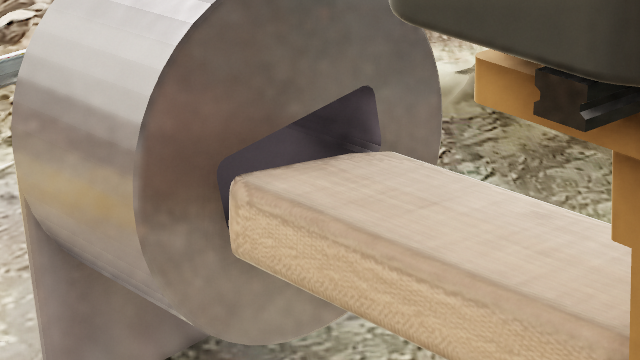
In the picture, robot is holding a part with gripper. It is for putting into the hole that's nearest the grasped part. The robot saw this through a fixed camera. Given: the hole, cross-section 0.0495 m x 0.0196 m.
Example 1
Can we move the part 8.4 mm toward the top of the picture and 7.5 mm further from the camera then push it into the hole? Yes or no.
No. Turn the part 16 deg anticlockwise, as seen from its tail end. Then make that move, and guide it straight in.

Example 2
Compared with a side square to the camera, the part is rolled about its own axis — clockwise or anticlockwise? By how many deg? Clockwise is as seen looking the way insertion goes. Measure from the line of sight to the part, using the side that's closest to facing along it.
26 deg anticlockwise

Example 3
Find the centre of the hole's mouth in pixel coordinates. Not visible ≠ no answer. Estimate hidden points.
(303, 157)

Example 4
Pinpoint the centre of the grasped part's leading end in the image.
(295, 193)

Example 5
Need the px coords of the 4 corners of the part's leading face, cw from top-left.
(225, 175), (360, 149), (358, 209), (225, 240)

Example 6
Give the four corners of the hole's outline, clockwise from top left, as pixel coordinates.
(212, 164), (372, 81), (384, 152), (230, 238)

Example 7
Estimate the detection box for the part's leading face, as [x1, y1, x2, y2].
[225, 149, 360, 240]

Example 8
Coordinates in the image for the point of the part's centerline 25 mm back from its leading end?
(367, 221)

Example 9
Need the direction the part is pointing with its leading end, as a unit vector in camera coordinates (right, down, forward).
[-0.63, -0.23, 0.74]

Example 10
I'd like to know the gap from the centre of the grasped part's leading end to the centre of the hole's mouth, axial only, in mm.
10.1

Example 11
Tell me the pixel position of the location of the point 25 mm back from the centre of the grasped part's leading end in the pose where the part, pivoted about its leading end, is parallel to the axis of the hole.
(368, 222)

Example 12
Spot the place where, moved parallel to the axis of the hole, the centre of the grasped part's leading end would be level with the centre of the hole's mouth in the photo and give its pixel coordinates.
(268, 182)
